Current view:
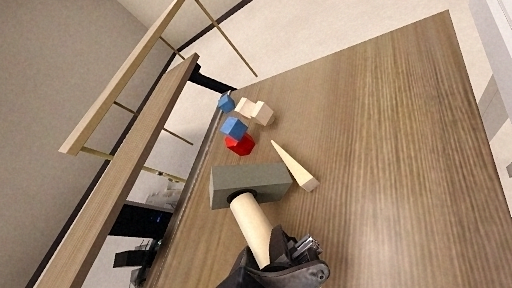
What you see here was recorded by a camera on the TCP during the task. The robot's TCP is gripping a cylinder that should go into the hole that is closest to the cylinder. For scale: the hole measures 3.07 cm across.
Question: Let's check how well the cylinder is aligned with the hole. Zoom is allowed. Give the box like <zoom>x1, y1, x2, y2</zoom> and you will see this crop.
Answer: <zoom>170, 150, 280, 260</zoom>
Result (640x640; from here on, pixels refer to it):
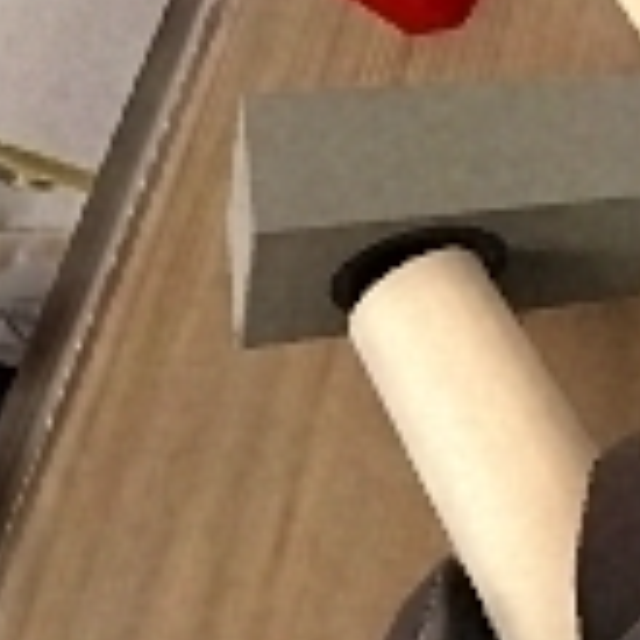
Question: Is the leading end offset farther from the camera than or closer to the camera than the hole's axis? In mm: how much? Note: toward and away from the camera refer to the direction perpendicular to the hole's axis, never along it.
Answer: Unclear from this view: somewhere between 11.0 mm closer and 0.0 mm. A closer look or another angle would help.
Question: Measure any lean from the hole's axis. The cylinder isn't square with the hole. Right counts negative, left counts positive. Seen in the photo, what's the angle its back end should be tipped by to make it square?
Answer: 15.6°
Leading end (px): [415, 295]
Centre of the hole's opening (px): [421, 275]
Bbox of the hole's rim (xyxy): [347, 235, 491, 311]
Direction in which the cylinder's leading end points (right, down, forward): [-0.50, -0.60, 0.62]
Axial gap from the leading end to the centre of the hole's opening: 4.6 mm
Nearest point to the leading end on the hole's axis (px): [425, 295]
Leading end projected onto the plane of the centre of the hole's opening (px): [410, 274]
